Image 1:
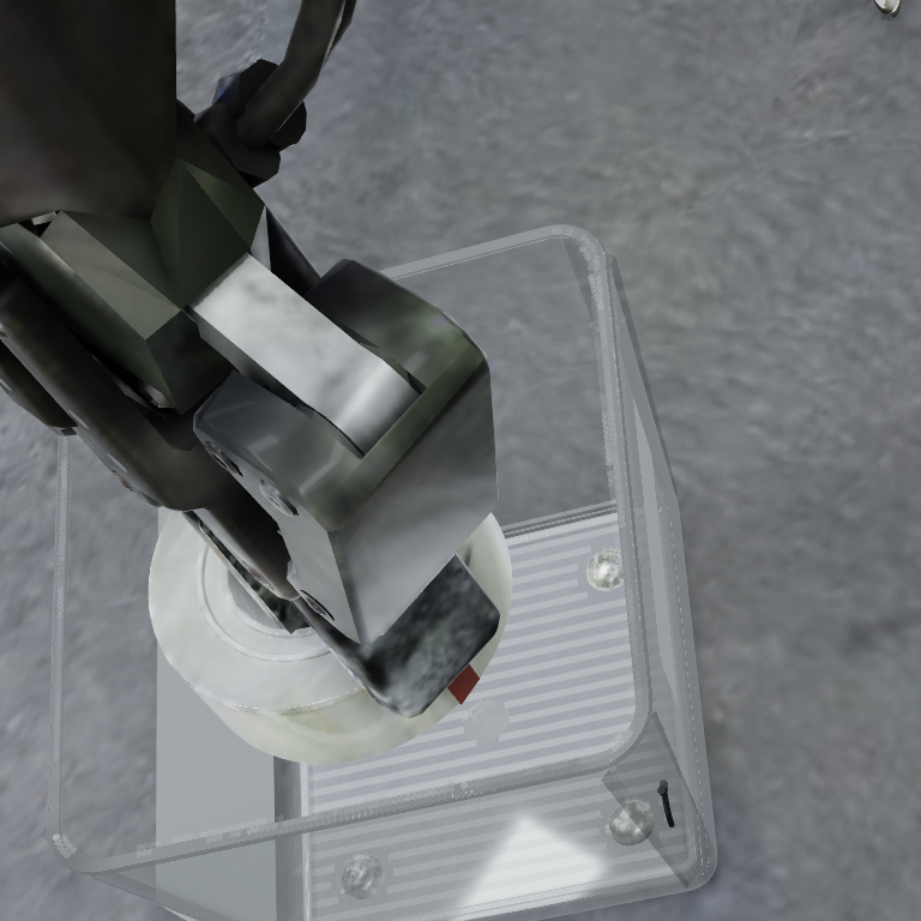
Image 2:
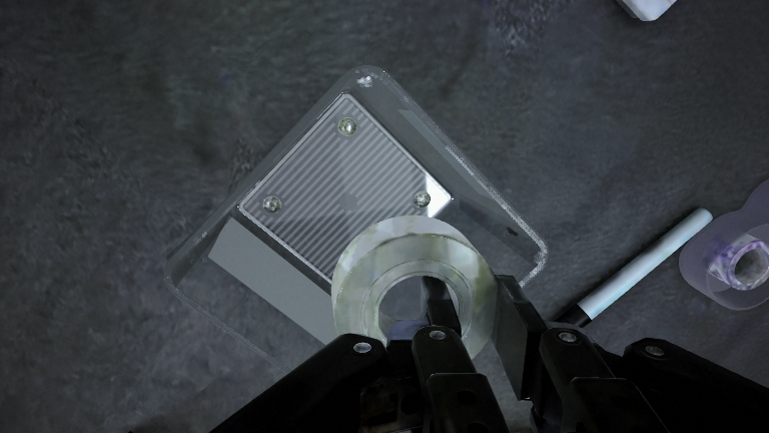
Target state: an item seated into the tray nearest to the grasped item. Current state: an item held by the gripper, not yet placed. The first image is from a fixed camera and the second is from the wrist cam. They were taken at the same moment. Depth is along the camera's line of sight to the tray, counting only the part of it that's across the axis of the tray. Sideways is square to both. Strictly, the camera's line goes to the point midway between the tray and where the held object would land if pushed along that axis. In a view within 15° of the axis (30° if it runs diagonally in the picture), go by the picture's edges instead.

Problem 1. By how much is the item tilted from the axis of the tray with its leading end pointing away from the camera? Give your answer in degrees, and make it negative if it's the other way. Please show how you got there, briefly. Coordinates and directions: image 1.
If it were straight, the item would be seen about 36° from end-on
It's seen about 36° from end-on
Its rear end leans 36 - 36 = 0°
Answer: 0

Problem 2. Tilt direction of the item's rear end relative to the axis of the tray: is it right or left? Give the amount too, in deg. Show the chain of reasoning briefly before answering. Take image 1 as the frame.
Leading end at [354, 611]
10 mm back along its center line: [330, 581]
If it were straight, that would be at [330, 583]
The difference has a component of 1.4 px right
At about 6.48 px/mm, that's 1.4 / 6.48 = 0.2 mm
Its rear end leans asin(0.2 / 10) = 1° that way, so its leading end points left
Answer: right, 1°

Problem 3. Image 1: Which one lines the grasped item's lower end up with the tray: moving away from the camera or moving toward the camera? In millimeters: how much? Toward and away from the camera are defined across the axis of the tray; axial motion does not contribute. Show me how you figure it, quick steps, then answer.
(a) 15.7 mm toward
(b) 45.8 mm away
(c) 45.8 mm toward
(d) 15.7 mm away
Image 1: leading end at [354, 611], tray at [329, 537]
Image 2: leading end at [408, 286], tray at [366, 266]
Let g be the gap along the axis, d the offset away from image 1's camera, and s the offset to the right in image 1
s ≈ -4.6 mm
In image 1 it looks -11.4 mm out along the axis: 0.6 g + 0.8 d + 0.01 s = -11.4
In image 2 it looks 11.0 mm out along the axis: 0.44 g - 0.41 d - 0.8 s = 11.0
Solving: g = 2.0 mm, d = -15.7 mm
Answer: d

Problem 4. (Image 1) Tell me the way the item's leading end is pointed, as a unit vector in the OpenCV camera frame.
[0.34, 0.50, 0.79]

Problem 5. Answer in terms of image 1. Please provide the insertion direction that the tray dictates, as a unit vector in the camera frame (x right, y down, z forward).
[0.35, 0.48, 0.80]

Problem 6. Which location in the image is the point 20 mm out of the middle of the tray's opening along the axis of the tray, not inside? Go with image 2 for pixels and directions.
[374, 293]

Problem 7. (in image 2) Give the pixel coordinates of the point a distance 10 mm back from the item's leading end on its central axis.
[413, 299]

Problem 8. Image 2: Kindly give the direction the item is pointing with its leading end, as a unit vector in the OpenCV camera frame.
[-0.15, -0.31, 0.94]

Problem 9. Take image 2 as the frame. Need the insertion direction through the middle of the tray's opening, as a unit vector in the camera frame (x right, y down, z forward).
[-0.16, -0.33, 0.93]

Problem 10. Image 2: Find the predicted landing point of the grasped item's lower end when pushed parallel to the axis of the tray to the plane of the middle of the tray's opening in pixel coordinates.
[407, 284]

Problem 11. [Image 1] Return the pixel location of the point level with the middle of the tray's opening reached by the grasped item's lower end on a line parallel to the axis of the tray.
[359, 617]
